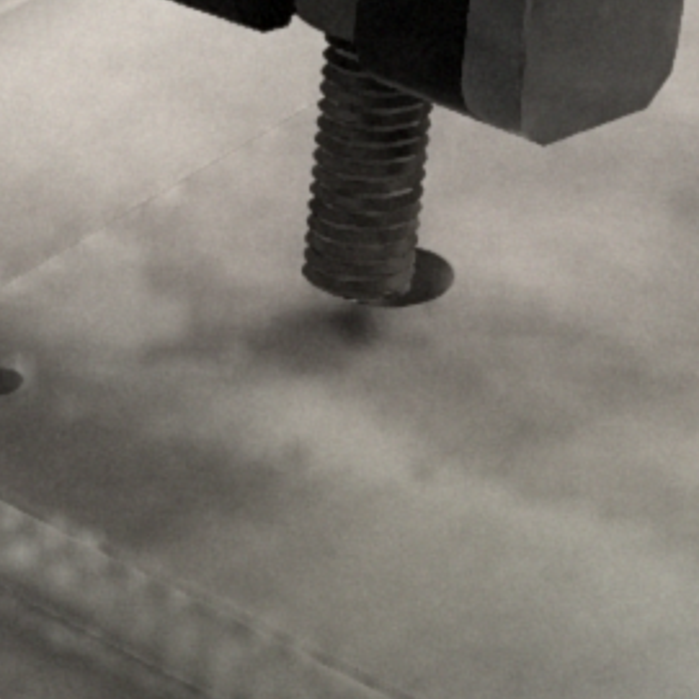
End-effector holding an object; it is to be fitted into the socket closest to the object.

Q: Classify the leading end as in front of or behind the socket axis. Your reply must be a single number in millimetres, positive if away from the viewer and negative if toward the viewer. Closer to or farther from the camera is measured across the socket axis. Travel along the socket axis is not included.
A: -7
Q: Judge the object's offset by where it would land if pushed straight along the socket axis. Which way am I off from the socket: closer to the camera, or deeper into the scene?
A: Closer to the camera.
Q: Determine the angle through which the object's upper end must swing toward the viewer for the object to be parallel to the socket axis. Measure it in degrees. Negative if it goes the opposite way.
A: +8
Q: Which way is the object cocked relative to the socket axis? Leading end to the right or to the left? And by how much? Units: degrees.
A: left, 7°
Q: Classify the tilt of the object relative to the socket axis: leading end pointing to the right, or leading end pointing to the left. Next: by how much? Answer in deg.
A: left, 7°
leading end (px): (357, 280)
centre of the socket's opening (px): (392, 275)
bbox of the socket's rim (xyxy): [333, 244, 451, 305]
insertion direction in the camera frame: [0.05, 0.87, 0.50]
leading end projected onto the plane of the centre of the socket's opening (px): (357, 323)
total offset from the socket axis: 7 mm
